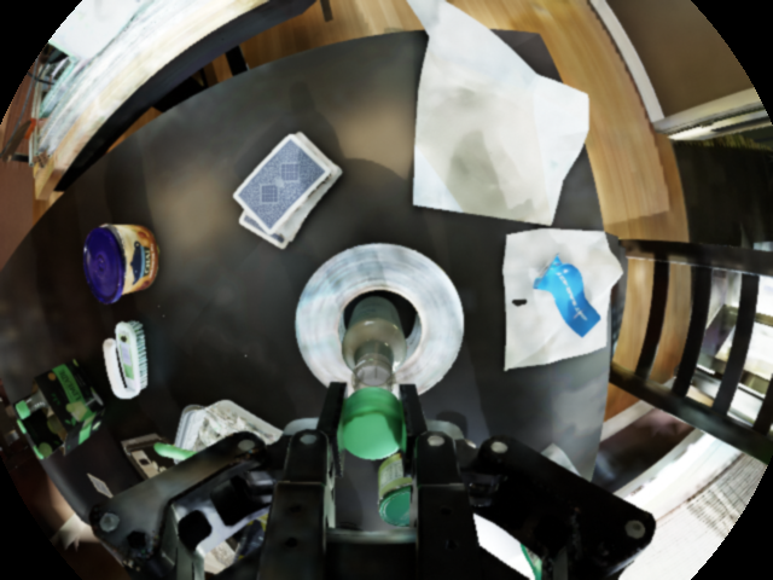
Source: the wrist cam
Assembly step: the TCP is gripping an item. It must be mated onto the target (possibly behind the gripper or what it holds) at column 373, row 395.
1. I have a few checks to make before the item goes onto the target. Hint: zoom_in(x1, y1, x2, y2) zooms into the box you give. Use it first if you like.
zoom_in(300, 330, 450, 480)
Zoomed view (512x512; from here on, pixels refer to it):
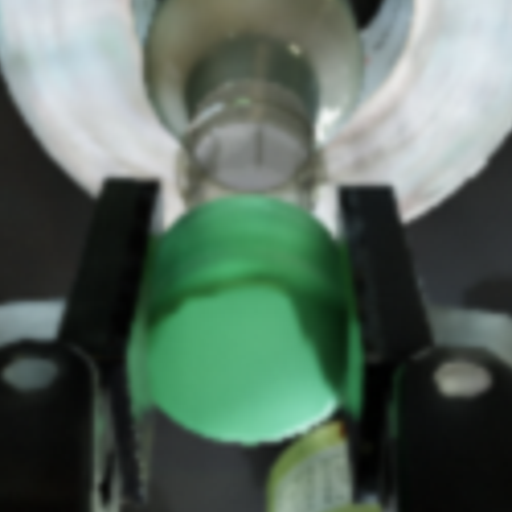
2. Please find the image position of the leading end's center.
[248, 278]
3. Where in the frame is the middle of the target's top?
[249, 223]
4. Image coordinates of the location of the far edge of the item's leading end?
[246, 354]
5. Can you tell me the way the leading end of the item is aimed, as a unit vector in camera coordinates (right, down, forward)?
[-0.04, -0.17, 0.98]
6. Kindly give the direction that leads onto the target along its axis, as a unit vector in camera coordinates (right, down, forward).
[-0.03, -0.16, 0.99]
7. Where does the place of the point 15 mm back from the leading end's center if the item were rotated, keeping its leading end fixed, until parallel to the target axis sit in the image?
[246, 347]
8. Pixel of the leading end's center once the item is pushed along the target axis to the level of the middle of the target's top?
[250, 189]
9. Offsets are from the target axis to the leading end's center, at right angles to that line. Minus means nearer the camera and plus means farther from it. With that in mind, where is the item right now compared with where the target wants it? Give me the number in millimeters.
-5.8 mm
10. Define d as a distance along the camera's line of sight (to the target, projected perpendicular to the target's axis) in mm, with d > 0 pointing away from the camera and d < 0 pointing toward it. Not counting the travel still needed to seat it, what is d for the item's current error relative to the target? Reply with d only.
-5.8
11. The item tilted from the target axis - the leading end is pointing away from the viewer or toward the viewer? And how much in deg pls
Toward, 1°
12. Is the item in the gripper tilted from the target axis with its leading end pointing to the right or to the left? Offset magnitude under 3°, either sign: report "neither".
neither
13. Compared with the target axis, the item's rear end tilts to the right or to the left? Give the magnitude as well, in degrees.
Right, 1°
